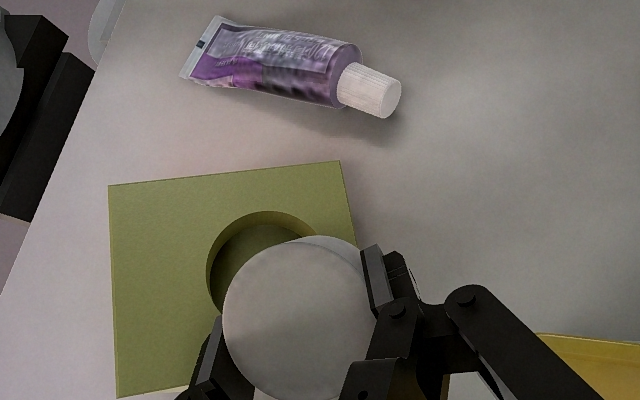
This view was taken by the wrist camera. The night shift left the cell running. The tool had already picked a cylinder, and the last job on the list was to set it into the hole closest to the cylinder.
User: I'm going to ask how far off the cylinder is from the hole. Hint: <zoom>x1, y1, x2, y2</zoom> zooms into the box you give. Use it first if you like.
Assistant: <zoom>80, 20, 460, 400</zoom>
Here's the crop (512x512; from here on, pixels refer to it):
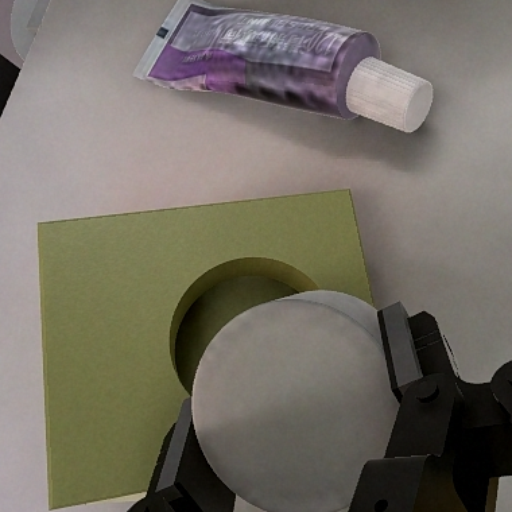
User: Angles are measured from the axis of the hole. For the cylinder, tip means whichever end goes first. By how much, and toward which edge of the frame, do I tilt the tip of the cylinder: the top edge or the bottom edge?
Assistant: 18.9° toward the bottom edge
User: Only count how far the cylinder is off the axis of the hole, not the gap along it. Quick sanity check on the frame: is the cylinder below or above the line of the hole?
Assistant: Below
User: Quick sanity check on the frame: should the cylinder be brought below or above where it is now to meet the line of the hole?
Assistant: Above
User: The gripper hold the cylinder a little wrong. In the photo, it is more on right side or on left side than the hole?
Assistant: Right side
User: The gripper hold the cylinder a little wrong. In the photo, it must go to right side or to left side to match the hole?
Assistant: Left side
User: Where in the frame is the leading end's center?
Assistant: [323, 378]
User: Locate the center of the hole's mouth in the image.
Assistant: [254, 336]
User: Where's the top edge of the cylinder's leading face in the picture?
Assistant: [317, 290]
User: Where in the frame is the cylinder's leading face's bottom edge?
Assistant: [330, 468]
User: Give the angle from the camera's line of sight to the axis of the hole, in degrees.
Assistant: 11.6
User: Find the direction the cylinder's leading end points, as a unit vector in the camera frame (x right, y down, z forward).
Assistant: [0.21, 0.01, 0.98]
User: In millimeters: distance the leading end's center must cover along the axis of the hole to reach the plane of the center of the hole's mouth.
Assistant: Hard to tell from nearly end-on: roughly 0 to 17 mm. A side view would help.
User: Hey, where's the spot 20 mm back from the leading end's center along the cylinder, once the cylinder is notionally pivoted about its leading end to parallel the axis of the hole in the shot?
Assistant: [334, 368]
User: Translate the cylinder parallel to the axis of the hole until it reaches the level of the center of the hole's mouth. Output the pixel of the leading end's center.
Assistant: [318, 384]
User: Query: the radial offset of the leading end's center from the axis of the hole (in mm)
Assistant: 26
